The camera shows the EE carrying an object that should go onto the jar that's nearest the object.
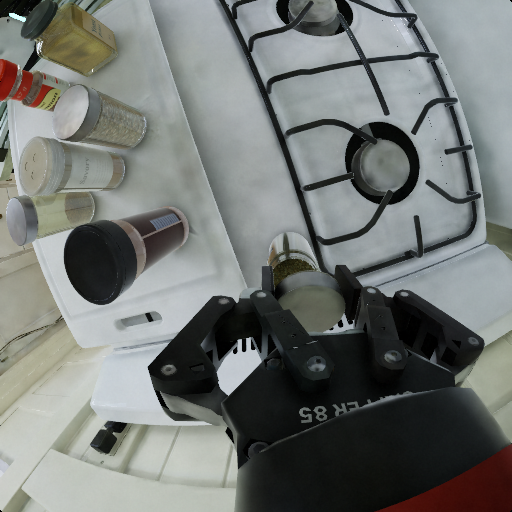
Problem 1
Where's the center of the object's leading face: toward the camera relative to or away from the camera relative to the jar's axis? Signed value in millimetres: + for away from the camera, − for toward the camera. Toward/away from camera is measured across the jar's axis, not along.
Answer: 0

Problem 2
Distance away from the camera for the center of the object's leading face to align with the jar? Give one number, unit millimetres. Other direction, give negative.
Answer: 0

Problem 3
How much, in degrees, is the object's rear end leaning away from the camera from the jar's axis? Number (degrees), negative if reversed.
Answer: 17

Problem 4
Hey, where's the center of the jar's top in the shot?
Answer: (293, 281)

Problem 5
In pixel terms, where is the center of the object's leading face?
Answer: (306, 298)

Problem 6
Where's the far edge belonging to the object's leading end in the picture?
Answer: (309, 321)

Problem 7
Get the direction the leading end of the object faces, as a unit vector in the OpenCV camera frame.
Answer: [0.03, -0.55, 0.84]

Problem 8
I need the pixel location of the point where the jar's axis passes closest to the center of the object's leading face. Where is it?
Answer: (295, 300)

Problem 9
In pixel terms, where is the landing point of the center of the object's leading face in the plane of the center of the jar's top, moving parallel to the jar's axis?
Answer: (302, 279)
